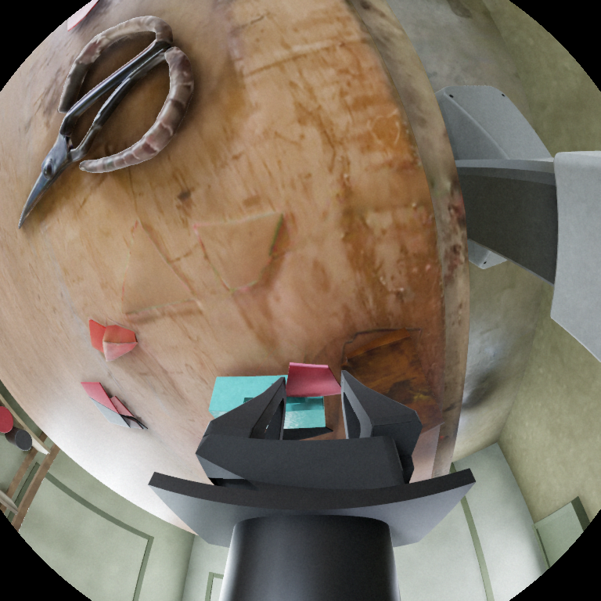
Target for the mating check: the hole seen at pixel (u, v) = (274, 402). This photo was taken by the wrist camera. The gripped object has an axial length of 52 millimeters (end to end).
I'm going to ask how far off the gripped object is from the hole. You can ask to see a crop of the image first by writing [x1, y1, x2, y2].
[220, 270, 450, 500]
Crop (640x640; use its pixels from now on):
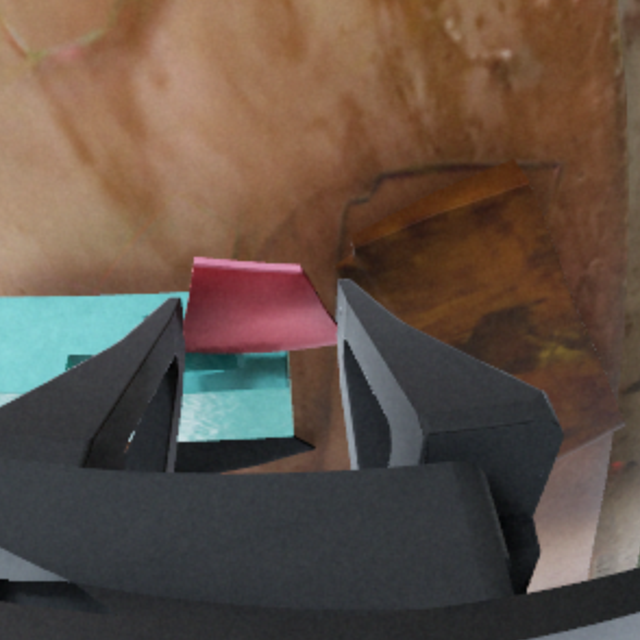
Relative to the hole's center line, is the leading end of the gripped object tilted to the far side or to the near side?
Far side
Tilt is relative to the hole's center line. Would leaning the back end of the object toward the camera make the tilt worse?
Yes
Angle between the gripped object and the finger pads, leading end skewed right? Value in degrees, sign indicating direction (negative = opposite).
4
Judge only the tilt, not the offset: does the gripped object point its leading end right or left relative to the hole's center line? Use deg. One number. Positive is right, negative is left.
4
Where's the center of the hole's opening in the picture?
(152,367)
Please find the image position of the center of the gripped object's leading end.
(262,349)
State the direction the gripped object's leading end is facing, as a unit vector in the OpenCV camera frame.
[0.13, 0.64, 0.76]
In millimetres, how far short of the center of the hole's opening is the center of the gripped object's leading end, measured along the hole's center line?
4.4 mm
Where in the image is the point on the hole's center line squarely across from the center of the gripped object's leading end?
(148,359)
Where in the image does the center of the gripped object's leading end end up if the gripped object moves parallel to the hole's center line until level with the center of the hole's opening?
(264,357)
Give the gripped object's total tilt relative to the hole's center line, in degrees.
11
